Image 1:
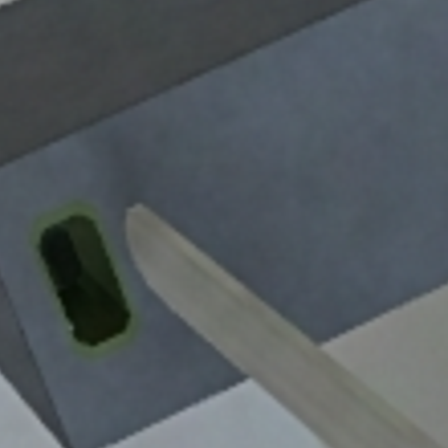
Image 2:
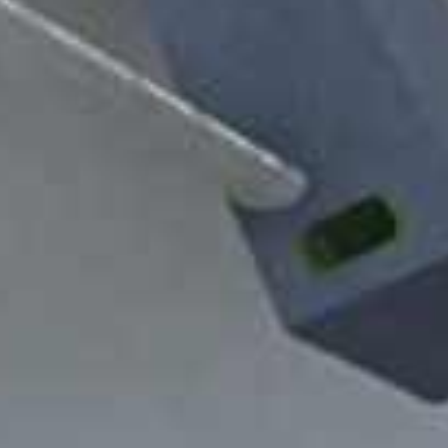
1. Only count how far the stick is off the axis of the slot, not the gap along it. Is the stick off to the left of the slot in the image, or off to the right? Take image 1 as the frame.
It's off to the right.
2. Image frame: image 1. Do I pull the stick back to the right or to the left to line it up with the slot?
left
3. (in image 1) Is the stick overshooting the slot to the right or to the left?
right
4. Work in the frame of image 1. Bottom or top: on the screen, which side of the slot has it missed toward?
top
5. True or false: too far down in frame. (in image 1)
False
